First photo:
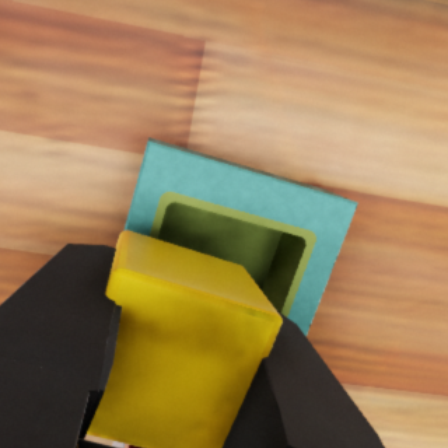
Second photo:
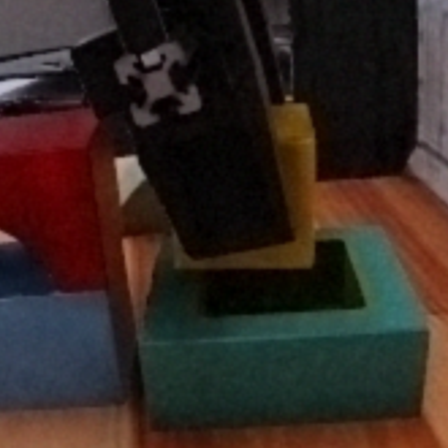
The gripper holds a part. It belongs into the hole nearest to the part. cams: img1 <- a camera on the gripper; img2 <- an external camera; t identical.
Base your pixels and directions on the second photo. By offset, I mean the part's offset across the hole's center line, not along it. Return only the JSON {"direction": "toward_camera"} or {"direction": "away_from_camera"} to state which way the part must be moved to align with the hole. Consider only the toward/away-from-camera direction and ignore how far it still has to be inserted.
{"direction": "toward_camera"}

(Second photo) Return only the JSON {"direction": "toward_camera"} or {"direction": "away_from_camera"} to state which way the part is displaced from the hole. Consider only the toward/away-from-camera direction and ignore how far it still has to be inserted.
{"direction": "away_from_camera"}
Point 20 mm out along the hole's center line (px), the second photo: (273, 187)
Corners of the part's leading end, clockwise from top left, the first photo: (121, 227), (246, 266), (202, 380), (83, 348)
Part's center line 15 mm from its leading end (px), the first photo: (168, 337)
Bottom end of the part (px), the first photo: (164, 307)
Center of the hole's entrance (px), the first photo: (217, 288)
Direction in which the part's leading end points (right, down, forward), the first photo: [-0.09, -0.23, 0.97]
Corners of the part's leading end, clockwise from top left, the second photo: (187, 218), (306, 217), (314, 271), (174, 272)

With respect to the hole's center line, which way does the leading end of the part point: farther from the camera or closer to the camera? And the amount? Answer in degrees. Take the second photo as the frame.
1° farther

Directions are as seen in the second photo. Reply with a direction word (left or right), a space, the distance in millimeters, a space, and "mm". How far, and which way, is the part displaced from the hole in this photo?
left 6.7 mm

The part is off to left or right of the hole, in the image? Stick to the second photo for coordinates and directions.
Left
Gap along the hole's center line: 3.0 mm
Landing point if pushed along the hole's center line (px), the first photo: (164, 302)
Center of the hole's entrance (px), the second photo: (277, 274)
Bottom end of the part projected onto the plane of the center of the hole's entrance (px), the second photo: (246, 254)

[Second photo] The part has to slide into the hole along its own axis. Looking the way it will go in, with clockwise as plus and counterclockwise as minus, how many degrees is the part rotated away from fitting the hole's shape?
+3°

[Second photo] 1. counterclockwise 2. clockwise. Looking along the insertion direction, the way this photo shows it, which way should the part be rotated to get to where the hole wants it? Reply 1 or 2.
1
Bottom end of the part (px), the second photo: (245, 242)

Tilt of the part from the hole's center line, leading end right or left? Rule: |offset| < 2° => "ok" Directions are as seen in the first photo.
ok
